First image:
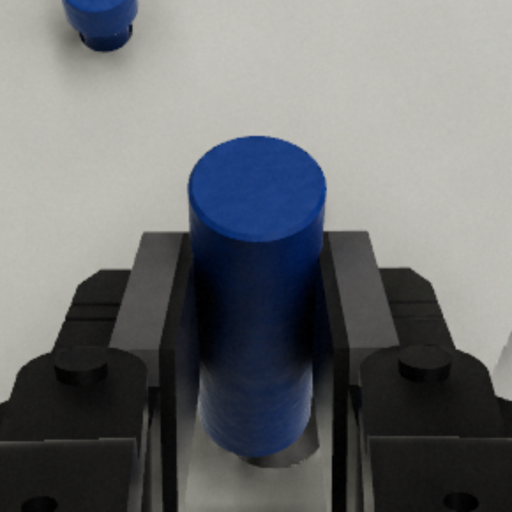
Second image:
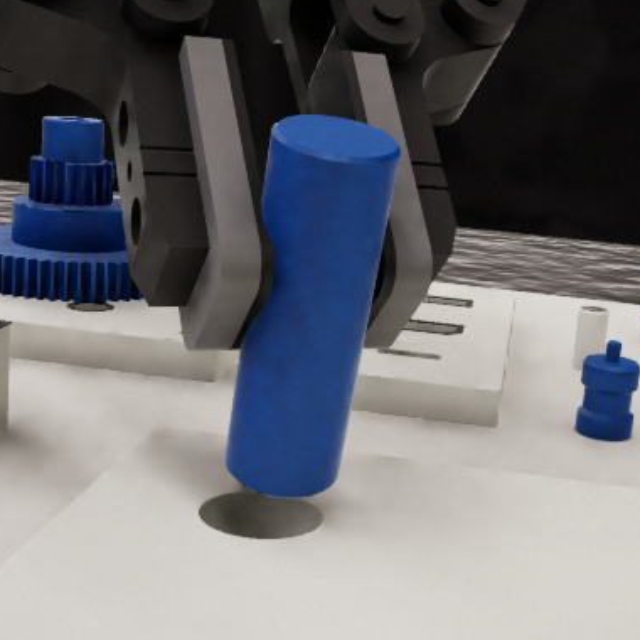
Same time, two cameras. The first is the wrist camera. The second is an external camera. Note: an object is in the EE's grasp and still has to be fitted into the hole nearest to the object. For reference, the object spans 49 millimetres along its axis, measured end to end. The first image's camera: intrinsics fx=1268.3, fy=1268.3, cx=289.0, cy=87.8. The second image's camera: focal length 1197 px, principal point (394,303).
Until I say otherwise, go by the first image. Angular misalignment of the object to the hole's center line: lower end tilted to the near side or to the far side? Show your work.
If it were straight, the object would be seen about 16° from end-on
It's seen about 31° from end-on
Its upper end leans 31 - 16 = 15° to the far side, so its lower end points to the near side
So: near side
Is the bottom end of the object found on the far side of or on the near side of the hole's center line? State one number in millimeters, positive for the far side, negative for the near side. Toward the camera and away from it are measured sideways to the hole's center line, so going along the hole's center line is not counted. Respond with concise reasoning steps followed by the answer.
The first image: lower end at (254,407), hole at (274,409)
The second image: lower end at (281,466), hole at (261,512)
Let g be the gap along the axis, d the offset away from the first image's camera, and s the offset to the right in the first image
s ≈ -2.8 mm
In the first image it looks 0.1 mm out along the axis: 0.28 g + 0.96 d + 0.03 s = 0.1
In the second image it looks 6.4 mm out along the axis: 0.93 g - 0.36 d - 0.11 s = 6.4
Solving: g = 6.0 mm, d = -1.5 mm
So: -1.5
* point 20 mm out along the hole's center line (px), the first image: (276,366)
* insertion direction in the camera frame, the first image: [-0.02, 0.50, 0.86]
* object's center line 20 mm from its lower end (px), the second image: (302,340)
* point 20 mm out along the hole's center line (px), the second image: (271,373)
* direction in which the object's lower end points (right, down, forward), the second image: [-0.18, 0.89, 0.42]
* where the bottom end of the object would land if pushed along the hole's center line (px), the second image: (278,507)
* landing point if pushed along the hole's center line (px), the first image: (254,419)
